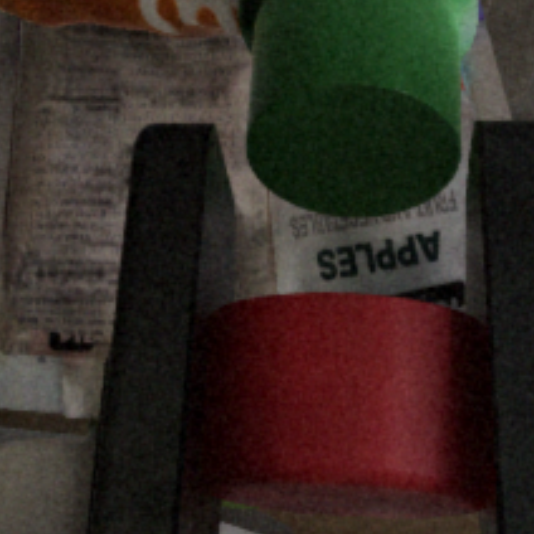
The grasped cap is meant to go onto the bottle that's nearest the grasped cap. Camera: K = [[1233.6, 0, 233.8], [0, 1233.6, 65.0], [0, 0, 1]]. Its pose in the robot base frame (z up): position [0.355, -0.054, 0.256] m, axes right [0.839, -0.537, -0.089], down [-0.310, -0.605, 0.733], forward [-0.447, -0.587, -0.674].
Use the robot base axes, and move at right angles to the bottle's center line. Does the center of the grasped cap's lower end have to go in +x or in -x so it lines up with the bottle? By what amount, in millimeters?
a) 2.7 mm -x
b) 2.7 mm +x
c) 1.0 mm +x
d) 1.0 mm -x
d

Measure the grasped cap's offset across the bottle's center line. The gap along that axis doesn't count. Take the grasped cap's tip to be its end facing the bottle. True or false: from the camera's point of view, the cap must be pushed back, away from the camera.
True

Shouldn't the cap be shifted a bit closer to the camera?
No

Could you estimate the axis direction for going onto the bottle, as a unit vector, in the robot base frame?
[0.00, 0.00, -1.00]

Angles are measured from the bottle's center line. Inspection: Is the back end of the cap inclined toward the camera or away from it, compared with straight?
The back end is inclined 17° away from the camera.

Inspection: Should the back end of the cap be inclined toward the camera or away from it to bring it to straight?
The back end should be inclined 17° toward the camera.

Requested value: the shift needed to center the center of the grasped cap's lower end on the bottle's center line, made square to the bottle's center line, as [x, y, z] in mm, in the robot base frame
[-1.0, -2.0, 0.0]

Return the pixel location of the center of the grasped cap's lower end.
(345, 329)

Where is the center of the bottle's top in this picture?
(352, 155)

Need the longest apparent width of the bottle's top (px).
216

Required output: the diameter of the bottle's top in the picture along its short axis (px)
135

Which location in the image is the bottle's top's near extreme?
(354, 83)

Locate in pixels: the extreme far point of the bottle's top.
(350, 219)

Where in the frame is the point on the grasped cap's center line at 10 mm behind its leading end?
(342, 450)

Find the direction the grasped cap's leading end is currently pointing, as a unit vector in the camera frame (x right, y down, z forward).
[0.07, -0.90, 0.43]

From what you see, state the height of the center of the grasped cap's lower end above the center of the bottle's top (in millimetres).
20.8

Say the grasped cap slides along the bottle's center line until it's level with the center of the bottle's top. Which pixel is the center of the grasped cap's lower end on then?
(351, 140)

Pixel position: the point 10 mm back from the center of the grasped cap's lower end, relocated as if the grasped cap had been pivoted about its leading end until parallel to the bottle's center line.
(342, 438)
